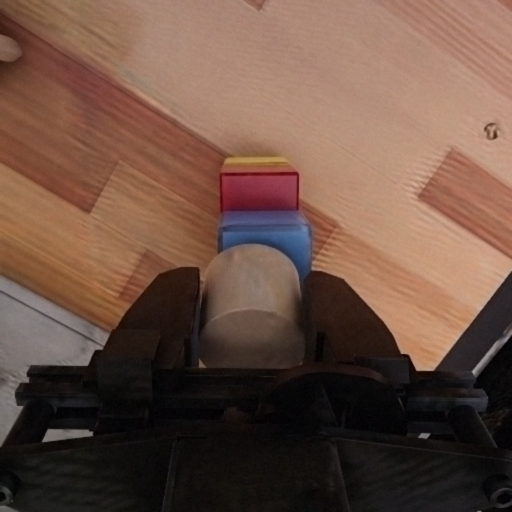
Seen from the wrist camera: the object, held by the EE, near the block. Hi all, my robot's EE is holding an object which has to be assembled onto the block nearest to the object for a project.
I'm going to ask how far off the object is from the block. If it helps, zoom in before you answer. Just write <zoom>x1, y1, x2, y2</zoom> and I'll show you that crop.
<zoom>140, 160, 380, 400</zoom>
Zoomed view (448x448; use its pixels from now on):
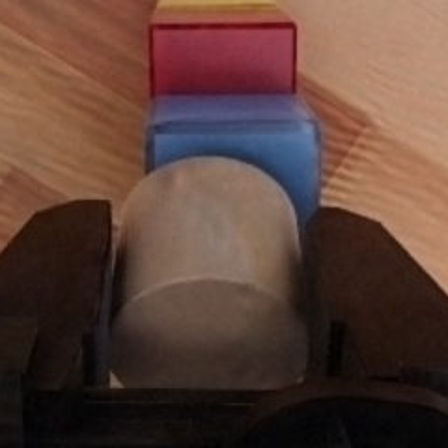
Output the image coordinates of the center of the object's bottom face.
(208, 226)
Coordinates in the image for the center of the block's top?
(233, 206)
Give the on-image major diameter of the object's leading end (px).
176 px
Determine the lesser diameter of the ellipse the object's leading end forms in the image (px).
137 px
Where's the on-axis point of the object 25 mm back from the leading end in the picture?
(207, 334)
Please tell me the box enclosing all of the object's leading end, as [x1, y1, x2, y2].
[120, 154, 296, 291]
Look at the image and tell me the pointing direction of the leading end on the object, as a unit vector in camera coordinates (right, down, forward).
[-0.01, -0.59, 0.81]
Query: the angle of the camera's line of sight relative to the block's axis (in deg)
17°
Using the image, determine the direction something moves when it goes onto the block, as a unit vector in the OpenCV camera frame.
[-0.03, -0.26, 0.97]
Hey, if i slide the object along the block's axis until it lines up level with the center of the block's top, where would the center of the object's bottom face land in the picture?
(207, 215)
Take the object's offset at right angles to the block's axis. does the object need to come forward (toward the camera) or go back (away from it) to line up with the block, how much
forward, 1 mm
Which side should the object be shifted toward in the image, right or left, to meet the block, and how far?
Right, 5 mm
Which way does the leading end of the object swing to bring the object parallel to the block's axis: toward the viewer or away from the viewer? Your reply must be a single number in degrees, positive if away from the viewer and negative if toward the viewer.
21
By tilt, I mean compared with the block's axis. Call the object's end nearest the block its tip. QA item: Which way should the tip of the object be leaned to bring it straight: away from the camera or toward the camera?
The tip should be leaned 21° away from the camera.
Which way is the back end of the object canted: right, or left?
It's canted left.
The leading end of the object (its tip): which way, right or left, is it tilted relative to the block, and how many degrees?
Right, 4°
